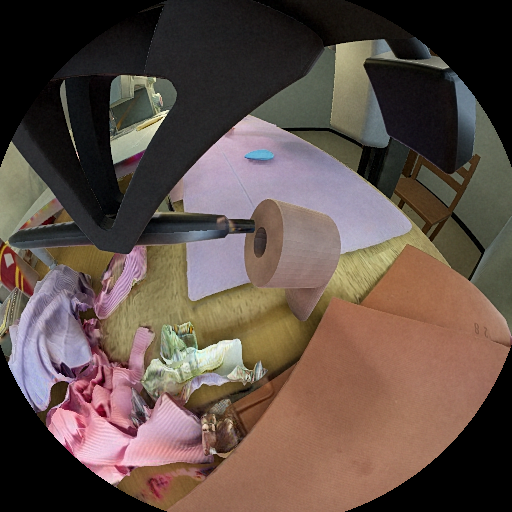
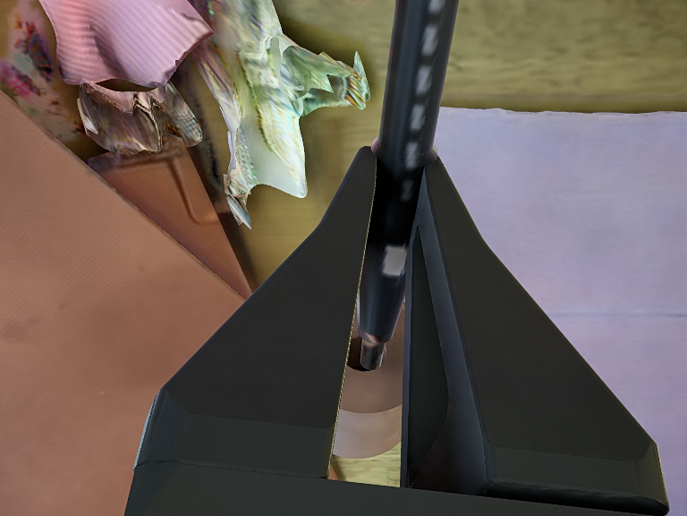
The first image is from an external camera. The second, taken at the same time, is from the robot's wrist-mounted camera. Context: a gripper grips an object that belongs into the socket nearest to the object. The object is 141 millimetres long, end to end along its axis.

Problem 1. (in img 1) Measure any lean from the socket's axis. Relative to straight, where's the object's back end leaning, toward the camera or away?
It's leaning away from the camera.
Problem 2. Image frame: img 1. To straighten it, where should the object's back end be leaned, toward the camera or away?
It should be leaned toward the camera.
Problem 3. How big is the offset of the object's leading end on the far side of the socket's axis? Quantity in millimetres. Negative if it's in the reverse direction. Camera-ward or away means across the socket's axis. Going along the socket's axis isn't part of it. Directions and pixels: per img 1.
-2.5
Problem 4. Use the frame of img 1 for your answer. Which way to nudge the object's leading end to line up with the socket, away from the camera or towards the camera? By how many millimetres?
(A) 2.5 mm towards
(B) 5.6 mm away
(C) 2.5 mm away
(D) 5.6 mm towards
C
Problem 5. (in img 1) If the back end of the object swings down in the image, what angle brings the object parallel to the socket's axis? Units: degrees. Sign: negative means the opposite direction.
-8
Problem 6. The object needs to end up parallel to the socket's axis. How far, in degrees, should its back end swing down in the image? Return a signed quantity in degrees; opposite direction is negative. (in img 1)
-8
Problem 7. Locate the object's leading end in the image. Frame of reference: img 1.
(253, 226)
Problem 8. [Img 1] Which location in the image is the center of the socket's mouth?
(259, 242)
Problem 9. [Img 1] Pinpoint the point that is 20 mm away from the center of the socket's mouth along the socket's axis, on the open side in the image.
(212, 236)
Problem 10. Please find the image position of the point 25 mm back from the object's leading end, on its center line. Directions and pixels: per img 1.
(189, 226)
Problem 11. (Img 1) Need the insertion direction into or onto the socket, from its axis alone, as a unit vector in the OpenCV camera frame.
[0.91, 0.09, 0.40]
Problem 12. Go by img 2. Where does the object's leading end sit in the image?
(370, 361)
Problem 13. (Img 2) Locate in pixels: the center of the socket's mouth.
(362, 350)
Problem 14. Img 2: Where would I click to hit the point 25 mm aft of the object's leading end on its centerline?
(381, 292)
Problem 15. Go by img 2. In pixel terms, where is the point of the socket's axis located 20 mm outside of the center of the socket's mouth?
(368, 308)
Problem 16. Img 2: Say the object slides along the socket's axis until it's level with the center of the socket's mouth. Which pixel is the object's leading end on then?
(369, 371)
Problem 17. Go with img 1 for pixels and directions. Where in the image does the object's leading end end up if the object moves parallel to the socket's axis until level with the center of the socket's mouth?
(264, 228)
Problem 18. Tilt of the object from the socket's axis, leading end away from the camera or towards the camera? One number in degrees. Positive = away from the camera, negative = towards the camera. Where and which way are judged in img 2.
-10
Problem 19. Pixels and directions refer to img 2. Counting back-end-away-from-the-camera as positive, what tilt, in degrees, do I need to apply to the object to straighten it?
-10 degrees
